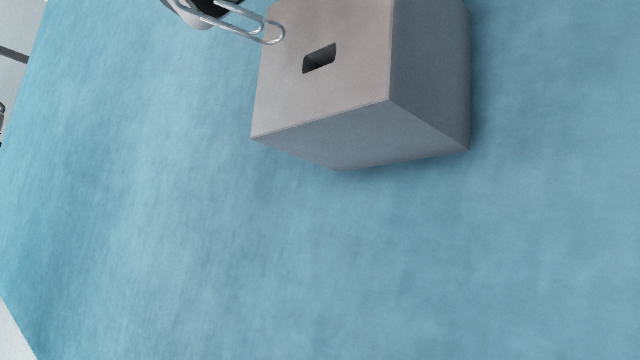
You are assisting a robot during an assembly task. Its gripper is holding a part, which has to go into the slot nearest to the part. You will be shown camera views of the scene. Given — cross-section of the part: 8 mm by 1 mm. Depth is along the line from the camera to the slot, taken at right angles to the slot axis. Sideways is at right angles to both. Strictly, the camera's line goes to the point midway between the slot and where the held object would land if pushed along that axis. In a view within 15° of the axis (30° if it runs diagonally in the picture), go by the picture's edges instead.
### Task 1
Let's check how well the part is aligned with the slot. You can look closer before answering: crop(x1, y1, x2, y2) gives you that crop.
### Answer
crop(200, 0, 410, 210)
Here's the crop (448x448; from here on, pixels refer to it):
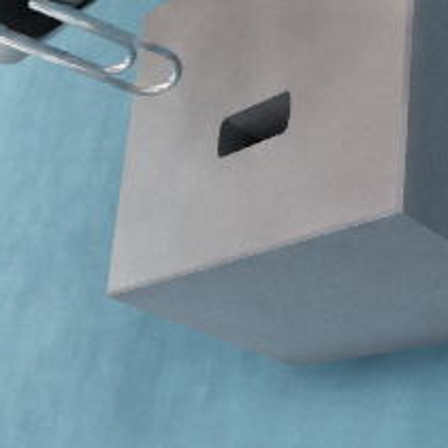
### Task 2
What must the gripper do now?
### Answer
Swing the part's rear end 8 deg up in the image, pivoting on its leading end. Twist it 15 deg clockwise, as seen from its rear end. Then guide it straight in.
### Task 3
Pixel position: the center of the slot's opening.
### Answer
(253, 125)
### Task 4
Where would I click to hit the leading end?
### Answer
(176, 82)
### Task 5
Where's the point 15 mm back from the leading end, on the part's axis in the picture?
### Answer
(64, 36)
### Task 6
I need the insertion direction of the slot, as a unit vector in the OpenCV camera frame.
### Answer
[0.69, 0.24, 0.68]
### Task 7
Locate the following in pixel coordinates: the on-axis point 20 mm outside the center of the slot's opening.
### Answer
(131, 49)
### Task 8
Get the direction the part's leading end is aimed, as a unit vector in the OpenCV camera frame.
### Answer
[0.75, 0.13, 0.64]
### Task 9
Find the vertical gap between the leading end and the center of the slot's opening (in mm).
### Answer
12.7
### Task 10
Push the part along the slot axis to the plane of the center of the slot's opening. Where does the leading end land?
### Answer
(250, 128)
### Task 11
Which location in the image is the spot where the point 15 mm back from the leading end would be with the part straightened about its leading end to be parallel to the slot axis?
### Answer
(72, 18)
